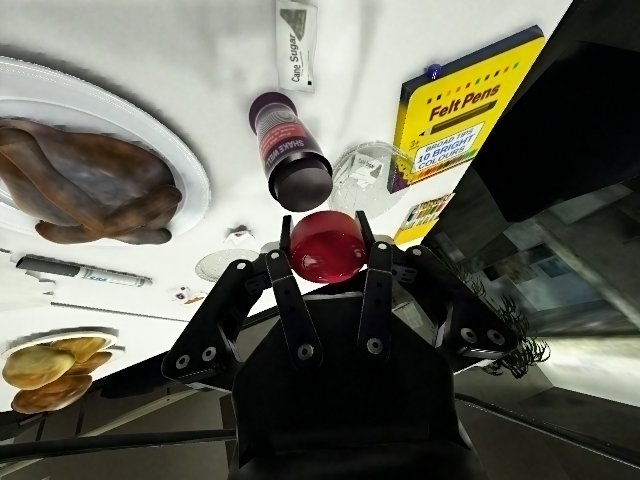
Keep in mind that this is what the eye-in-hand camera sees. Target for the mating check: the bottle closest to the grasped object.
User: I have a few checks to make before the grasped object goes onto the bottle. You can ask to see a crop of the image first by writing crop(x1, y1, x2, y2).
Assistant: crop(230, 110, 410, 290)
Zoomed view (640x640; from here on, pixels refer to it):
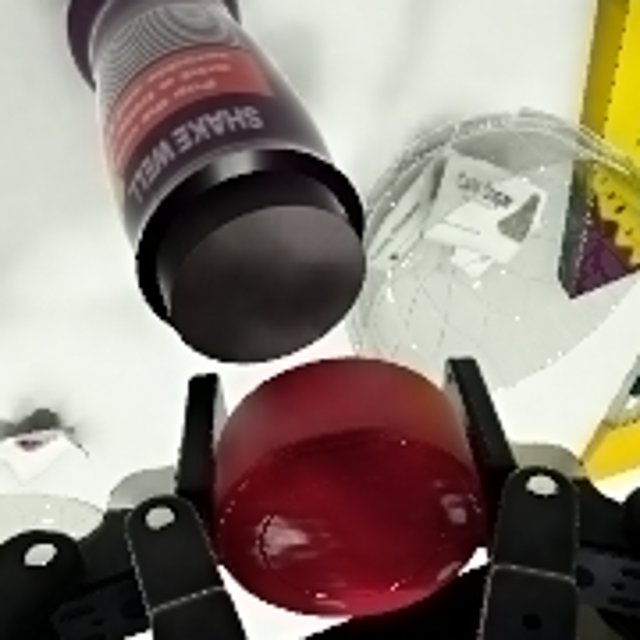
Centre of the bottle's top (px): (271, 293)
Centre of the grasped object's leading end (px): (341, 459)
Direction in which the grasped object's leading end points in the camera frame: [-0.06, -0.67, 0.74]
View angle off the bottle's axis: 47°
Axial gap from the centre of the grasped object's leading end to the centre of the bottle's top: 33.6 mm
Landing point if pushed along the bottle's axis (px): (288, 339)
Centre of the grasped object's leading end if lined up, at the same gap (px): (326, 420)
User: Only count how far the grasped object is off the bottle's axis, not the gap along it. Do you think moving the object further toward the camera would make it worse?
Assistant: No
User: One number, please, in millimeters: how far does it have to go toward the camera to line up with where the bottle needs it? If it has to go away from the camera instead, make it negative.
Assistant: +15.5 mm
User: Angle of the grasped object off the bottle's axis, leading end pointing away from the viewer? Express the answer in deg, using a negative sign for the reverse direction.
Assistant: 20
